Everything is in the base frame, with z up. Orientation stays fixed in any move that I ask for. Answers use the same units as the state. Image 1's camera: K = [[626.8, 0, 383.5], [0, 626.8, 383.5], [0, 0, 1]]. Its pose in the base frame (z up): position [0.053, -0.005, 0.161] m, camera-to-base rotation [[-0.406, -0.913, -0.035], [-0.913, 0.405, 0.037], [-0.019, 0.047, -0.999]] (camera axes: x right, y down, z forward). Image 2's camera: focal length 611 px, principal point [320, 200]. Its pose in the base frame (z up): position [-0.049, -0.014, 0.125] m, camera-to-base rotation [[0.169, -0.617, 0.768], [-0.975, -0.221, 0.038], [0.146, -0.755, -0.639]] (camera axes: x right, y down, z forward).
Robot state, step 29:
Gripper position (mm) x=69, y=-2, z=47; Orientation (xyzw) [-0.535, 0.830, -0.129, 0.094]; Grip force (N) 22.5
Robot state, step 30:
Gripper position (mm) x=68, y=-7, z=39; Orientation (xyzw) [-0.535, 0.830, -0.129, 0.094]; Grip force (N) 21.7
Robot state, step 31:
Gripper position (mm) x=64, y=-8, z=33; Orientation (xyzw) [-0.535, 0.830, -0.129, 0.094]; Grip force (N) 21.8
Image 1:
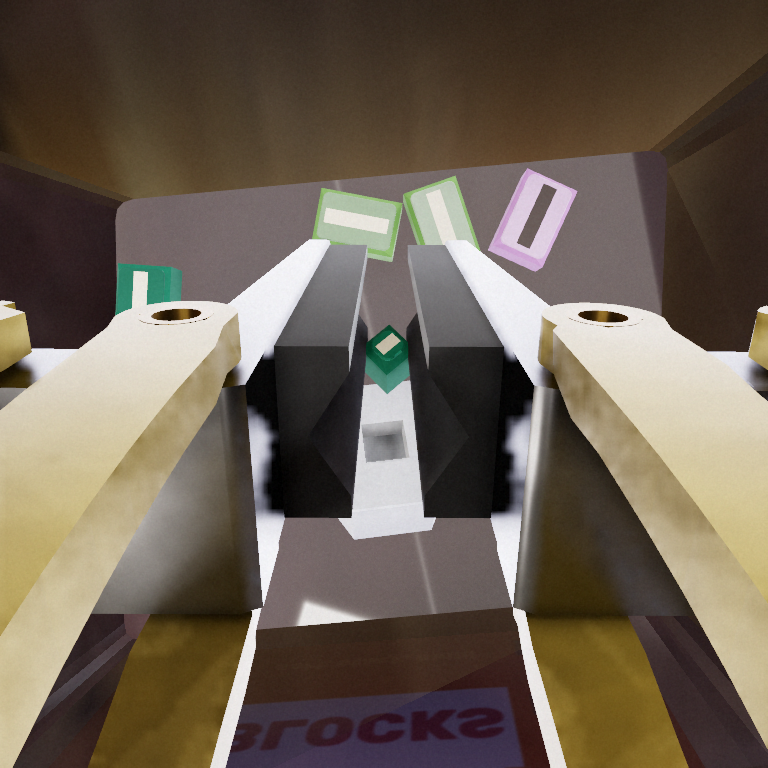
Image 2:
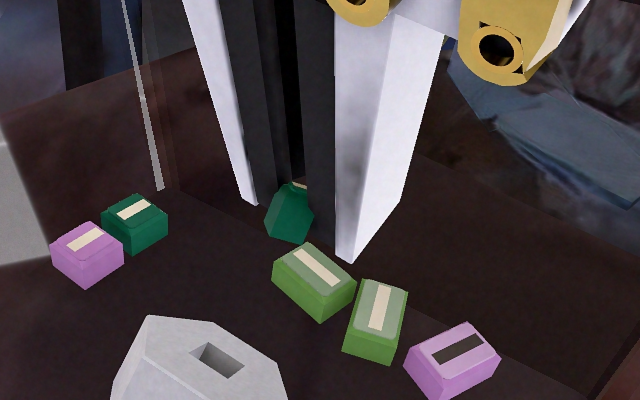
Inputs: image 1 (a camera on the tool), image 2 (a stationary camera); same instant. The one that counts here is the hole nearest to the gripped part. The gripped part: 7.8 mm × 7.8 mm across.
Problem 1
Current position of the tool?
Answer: x=64, y=-8, z=33
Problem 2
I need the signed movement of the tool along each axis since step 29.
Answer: x=-5, y=-6, z=-14
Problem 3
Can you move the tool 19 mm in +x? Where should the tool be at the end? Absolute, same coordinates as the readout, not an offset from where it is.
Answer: x=83, y=-8, z=33
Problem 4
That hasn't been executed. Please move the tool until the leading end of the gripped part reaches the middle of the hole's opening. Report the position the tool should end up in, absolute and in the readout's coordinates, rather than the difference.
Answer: x=47, y=1, z=5
